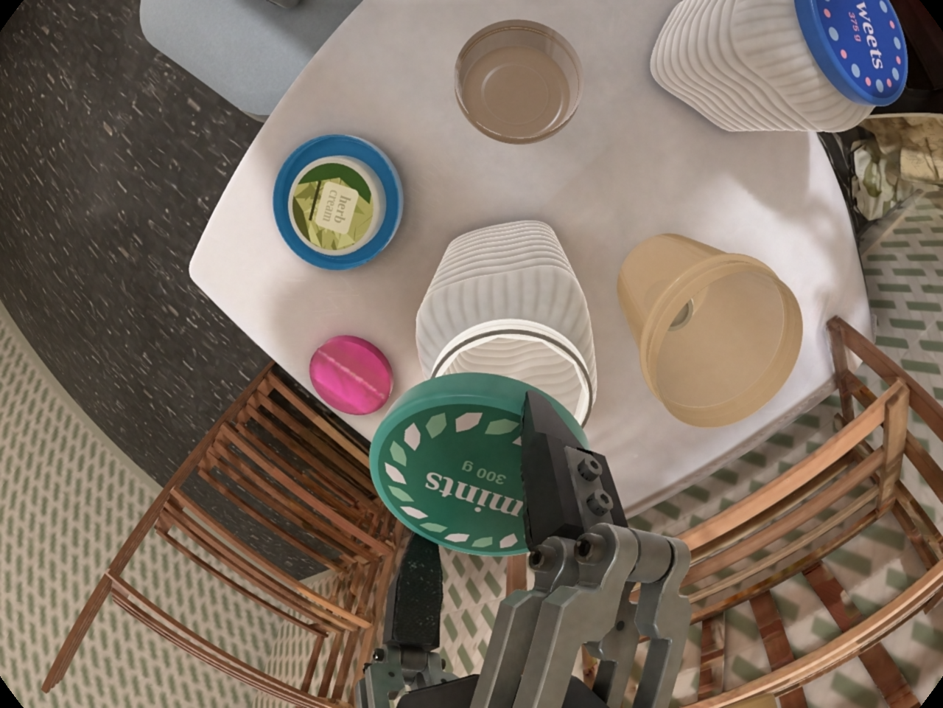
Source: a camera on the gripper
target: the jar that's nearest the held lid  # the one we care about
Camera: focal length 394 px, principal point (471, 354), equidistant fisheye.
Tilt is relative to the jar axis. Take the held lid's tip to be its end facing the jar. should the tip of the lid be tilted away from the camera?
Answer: no

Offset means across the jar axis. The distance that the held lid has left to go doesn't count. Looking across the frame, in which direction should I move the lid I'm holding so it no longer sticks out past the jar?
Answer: To the right.

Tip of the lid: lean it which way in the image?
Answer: Left

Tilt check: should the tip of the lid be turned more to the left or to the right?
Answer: left

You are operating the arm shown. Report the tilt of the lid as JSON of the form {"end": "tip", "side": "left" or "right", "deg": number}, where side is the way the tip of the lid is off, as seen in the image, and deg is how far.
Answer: {"end": "tip", "side": "right", "deg": 6}

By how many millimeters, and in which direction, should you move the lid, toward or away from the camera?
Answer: 5.2 mm away from the camera

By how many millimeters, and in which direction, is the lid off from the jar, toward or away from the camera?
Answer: 5.2 mm toward the camera

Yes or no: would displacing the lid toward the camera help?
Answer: No
